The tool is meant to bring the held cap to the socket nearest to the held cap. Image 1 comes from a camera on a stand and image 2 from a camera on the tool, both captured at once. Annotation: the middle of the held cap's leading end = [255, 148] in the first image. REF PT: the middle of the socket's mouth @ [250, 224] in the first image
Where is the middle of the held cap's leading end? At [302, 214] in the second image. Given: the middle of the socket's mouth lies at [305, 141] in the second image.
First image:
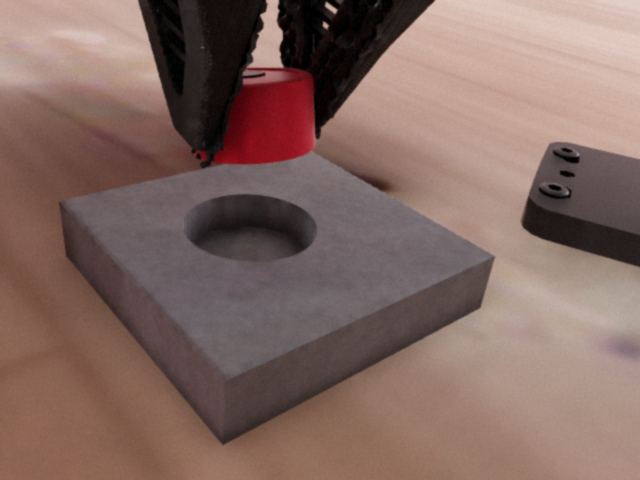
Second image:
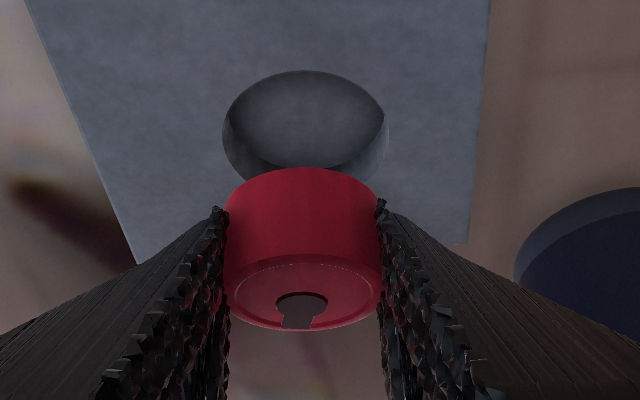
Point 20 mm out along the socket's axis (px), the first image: [254, 159]
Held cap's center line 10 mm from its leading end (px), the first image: [252, 110]
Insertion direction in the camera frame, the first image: [-0.10, 0.85, 0.51]
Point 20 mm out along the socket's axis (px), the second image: [304, 202]
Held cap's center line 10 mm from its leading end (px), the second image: [303, 257]
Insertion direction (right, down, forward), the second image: [0.00, -0.70, 0.72]
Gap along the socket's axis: 23.1 mm
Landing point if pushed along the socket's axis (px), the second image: [303, 142]
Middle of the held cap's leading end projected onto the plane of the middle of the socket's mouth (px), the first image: [251, 223]
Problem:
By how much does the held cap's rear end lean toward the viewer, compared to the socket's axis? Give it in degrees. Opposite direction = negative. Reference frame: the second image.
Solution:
-10.5
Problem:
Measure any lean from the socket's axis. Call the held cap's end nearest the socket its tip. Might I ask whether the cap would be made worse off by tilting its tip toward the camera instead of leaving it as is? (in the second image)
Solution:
Yes
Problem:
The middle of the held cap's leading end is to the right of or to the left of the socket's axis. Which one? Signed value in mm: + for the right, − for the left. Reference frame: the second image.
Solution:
-0.4
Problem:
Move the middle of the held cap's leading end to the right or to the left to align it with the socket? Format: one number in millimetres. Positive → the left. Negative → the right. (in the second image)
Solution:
-0.4
